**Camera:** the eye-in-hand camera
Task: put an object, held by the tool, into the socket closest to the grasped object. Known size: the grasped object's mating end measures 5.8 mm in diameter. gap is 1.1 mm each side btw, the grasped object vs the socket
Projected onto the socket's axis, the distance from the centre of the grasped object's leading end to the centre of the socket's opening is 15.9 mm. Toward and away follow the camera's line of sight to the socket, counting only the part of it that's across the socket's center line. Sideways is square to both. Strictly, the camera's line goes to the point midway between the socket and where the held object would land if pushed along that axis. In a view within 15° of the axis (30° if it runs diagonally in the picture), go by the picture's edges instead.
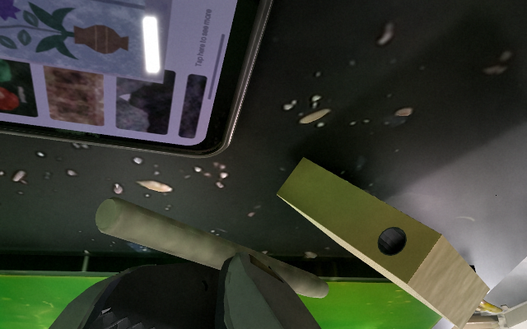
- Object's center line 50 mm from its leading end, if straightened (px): [198, 208]
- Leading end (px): [325, 290]
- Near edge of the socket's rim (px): [402, 248]
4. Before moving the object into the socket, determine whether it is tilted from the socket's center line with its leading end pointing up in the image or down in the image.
Up
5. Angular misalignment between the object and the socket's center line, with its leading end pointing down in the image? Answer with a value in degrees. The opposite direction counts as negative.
-6
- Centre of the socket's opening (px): [391, 241]
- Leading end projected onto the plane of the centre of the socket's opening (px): [353, 308]
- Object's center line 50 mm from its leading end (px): [197, 246]
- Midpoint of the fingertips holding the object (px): [240, 246]
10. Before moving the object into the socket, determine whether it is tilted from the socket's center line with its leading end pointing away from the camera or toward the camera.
Away
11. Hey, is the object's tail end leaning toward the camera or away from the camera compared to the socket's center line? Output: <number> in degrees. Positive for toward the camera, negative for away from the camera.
7
